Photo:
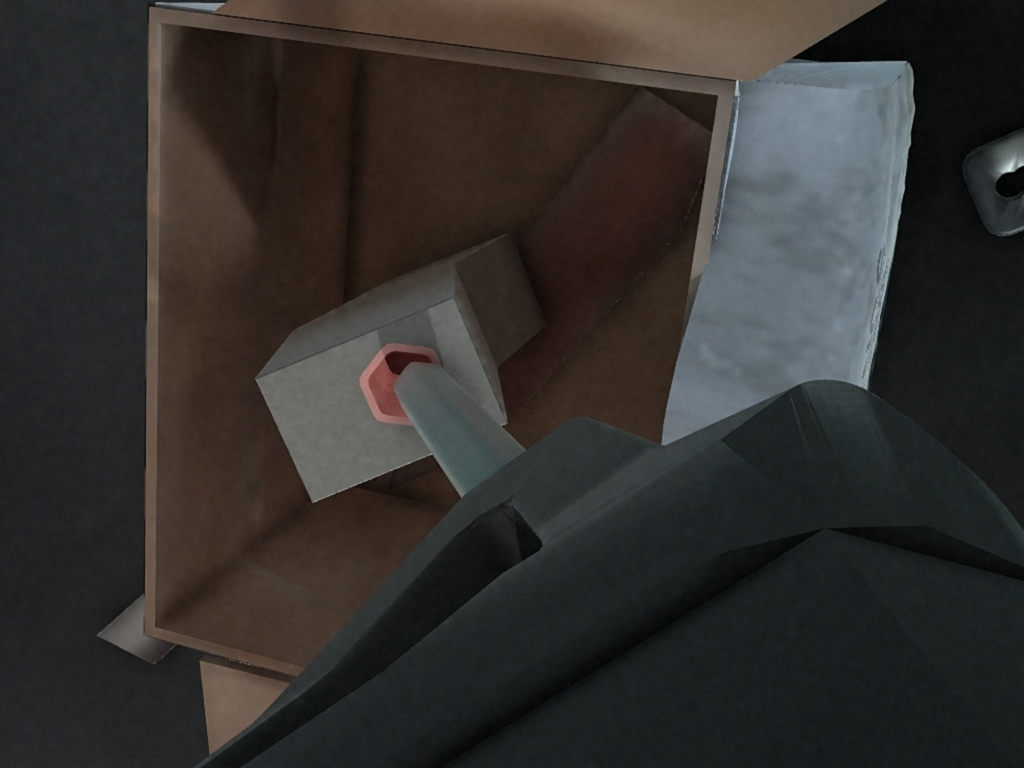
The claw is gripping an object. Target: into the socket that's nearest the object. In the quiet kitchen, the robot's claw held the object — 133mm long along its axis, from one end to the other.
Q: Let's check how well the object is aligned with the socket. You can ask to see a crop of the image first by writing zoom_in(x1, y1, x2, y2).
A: zoom_in(320, 280, 530, 490)
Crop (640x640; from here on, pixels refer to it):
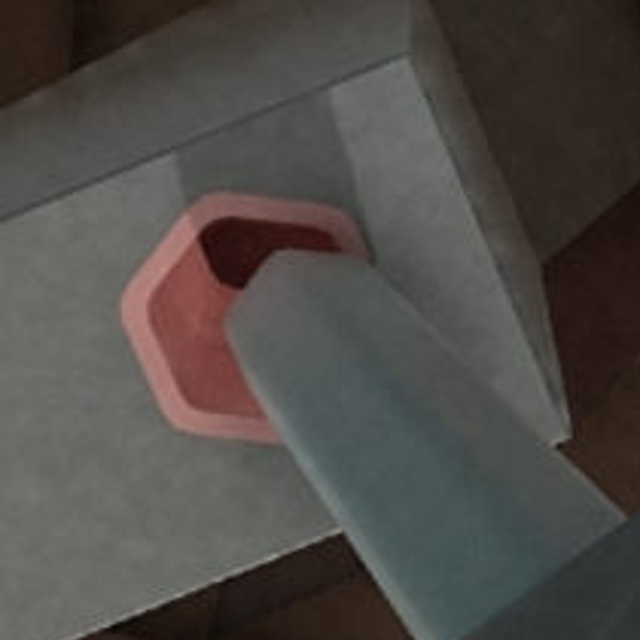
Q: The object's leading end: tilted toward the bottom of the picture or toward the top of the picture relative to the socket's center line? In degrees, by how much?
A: Down, 2.1°
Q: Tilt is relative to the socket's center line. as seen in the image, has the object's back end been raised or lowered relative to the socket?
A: it's been raised.
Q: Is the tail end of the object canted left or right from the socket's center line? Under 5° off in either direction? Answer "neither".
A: Right
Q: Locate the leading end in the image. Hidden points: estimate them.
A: x=309, y=328
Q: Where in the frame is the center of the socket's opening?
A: x=259, y=319
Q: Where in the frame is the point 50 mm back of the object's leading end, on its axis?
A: x=488, y=545
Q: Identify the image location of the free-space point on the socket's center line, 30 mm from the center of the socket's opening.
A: x=233, y=460
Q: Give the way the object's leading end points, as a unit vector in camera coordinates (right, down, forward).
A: [-0.20, -0.16, 0.97]
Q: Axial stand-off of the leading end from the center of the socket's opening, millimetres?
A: Hard to tell when looking along the axis: roughly 0 to 9 mm. A look from the side would settle it.
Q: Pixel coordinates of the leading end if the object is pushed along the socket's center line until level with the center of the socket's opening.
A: x=310, y=323
